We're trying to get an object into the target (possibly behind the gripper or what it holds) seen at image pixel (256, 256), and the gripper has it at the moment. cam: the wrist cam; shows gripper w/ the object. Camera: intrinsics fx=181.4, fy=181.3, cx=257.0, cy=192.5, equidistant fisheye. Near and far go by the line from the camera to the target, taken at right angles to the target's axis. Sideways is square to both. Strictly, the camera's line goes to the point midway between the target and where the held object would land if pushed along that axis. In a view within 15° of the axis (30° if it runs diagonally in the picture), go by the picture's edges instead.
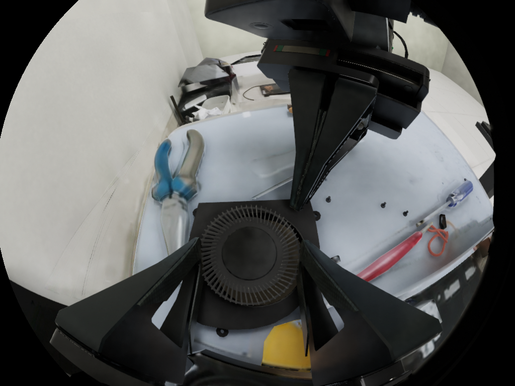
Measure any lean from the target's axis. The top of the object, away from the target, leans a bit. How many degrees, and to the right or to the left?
4.3° to the right
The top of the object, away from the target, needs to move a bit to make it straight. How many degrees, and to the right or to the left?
4.3° to the left
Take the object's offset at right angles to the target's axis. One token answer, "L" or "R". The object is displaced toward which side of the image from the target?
L
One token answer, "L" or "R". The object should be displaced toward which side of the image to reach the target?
R
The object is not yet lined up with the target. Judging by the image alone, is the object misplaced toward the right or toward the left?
Toward the left
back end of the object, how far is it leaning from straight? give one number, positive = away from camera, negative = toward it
-10.4°
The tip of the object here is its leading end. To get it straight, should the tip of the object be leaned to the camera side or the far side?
Lean it 10.4° to the camera side.
